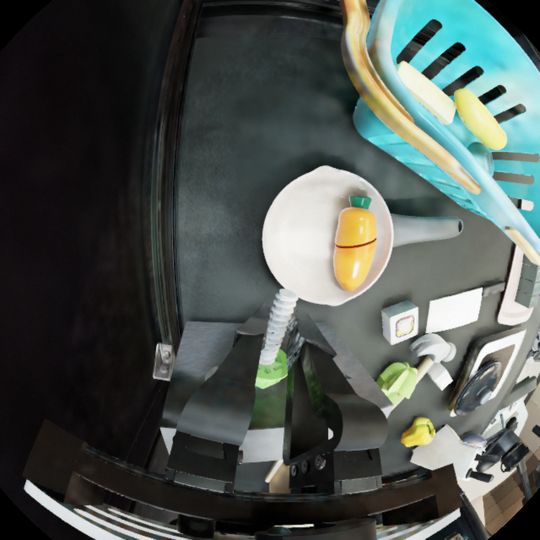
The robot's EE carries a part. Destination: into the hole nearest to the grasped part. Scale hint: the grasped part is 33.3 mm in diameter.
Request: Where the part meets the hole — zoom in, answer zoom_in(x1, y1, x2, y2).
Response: zoom_in(140, 230, 380, 470)
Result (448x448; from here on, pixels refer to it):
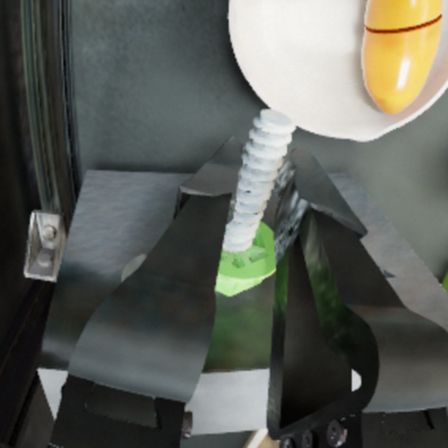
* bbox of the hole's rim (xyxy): [121, 249, 218, 312]
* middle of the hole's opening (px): (170, 278)
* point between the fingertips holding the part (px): (260, 153)
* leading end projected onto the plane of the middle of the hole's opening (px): (221, 290)
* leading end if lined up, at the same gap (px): (170, 254)
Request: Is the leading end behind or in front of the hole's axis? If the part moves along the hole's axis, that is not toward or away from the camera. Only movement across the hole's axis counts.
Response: in front
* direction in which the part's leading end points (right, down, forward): [-0.26, 0.90, 0.35]
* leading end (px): (224, 267)
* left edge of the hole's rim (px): (122, 273)
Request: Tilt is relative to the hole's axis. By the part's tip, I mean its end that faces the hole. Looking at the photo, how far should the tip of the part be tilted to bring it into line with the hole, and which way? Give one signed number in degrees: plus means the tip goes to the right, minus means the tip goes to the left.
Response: 9°
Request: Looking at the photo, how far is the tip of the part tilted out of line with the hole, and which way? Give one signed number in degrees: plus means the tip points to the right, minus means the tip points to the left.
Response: -9°
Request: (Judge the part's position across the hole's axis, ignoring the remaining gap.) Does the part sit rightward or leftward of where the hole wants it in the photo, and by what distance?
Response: Rightward, 18.5 mm
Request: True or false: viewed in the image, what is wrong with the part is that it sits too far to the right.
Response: True
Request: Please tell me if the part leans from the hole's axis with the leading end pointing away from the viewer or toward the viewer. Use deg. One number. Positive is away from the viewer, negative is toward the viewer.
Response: 7
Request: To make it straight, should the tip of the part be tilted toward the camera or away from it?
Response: The tip should be tilted 7° toward the camera.
